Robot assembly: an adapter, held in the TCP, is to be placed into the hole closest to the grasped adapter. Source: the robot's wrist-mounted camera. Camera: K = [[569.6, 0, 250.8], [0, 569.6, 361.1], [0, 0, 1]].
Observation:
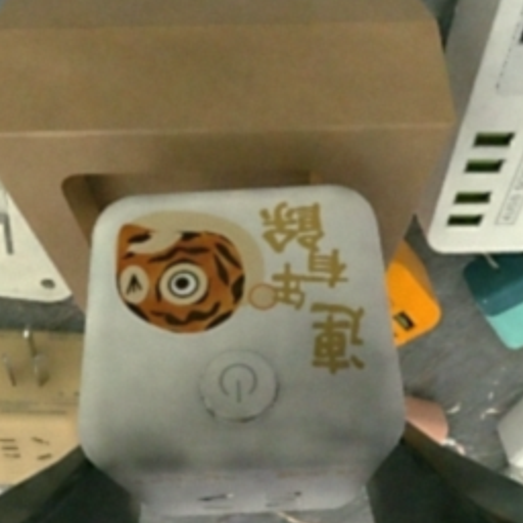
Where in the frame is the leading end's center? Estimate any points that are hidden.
(238, 259)

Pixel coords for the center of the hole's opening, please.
(201, 244)

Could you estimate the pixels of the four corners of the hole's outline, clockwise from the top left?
(53, 174), (326, 168), (302, 293), (114, 298)

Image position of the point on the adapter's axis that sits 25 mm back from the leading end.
(242, 351)

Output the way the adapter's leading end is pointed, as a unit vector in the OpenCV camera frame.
[-0.04, -0.92, 0.39]

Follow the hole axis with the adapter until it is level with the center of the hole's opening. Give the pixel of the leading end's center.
(237, 212)

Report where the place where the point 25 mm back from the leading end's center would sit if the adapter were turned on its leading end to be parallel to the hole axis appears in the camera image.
(241, 353)

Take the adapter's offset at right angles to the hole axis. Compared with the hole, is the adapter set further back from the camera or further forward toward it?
Further forward

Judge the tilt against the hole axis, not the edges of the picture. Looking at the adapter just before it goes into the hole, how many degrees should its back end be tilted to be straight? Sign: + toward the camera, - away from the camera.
-3°

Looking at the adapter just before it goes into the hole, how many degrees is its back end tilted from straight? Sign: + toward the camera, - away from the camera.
+3°

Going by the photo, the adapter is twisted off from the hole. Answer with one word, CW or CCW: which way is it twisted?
CCW

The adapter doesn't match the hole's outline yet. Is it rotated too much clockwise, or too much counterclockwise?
It's rotated too much counterclockwise.
